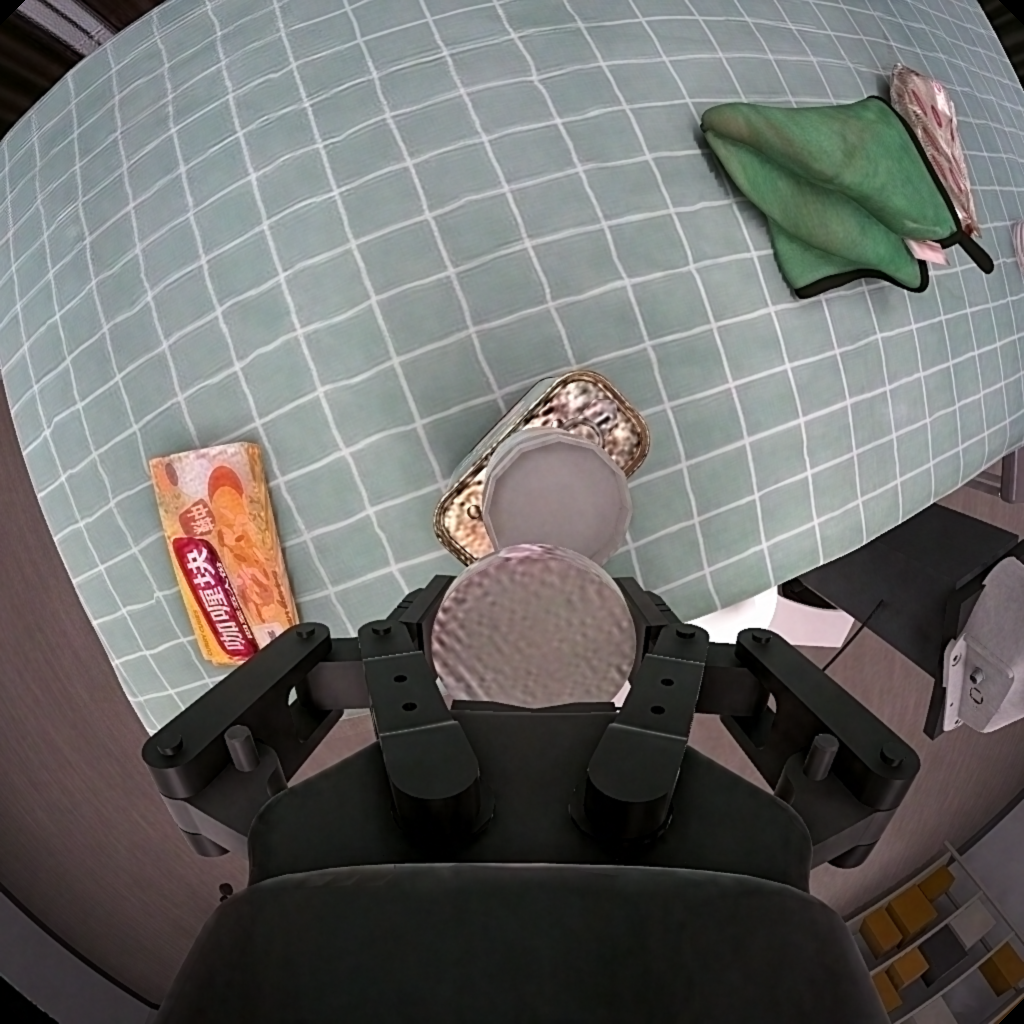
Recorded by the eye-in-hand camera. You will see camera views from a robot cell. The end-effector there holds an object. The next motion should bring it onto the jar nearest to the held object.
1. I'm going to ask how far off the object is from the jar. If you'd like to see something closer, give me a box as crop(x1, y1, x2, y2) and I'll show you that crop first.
crop(290, 320, 770, 800)
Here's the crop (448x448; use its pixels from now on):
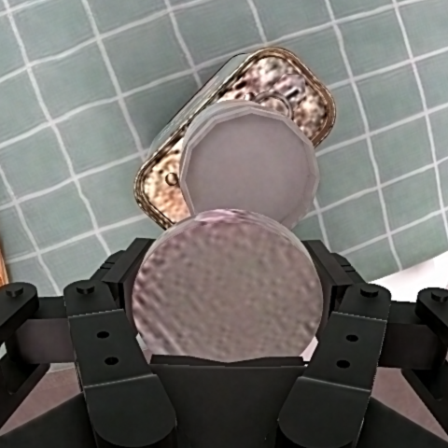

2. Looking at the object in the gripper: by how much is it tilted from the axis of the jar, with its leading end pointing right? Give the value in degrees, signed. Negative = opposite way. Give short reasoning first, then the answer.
Leading end at (227, 294)
10 mm back along its center line: (227, 311)
If it were straight, that would be at (231, 311)
The difference has a component of 3.5 px left
At about 3.54 px/mm, that's 3.5 / 3.54 = 1.0 mm
Its back end leans asin(1.0 / 10) = 6° that way, so its leading end points right
Final answer: 6

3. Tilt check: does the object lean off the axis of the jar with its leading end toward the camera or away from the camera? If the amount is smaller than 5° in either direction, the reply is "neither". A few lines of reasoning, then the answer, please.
Leading end at (227, 294)
10 mm back along its center line: (227, 311)
If it were straight, that would be at (231, 311)
The difference has a component of 1.3 px toward the camera
At about 2.97 px/mm, that's 1.3 / 2.97 = 0.4 mm
Its back end leans asin(0.4 / 10) = 2° that way, so its leading end points away from the camera
Final answer: neither

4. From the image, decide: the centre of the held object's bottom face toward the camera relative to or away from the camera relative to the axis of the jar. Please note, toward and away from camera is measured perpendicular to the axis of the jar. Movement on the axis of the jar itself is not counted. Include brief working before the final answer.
Leading end at (227, 294), jar at (251, 180)
Gap along the axis ≈ 28.6 mm
Pushed straight on, it lands at (219, 254)
Its miss has a component of 59.2 px away from the camera
Scale that way ≈ 2.66 px/mm
Offset = 59.2 / 2.66 = 22.3 mm
Final answer: away

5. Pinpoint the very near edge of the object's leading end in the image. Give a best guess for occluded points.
(196, 213)

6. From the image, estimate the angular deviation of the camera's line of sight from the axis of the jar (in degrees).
18

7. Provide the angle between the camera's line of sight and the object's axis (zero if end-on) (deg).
29

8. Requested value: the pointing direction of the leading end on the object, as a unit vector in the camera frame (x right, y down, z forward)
[0.04, -0.25, 0.97]
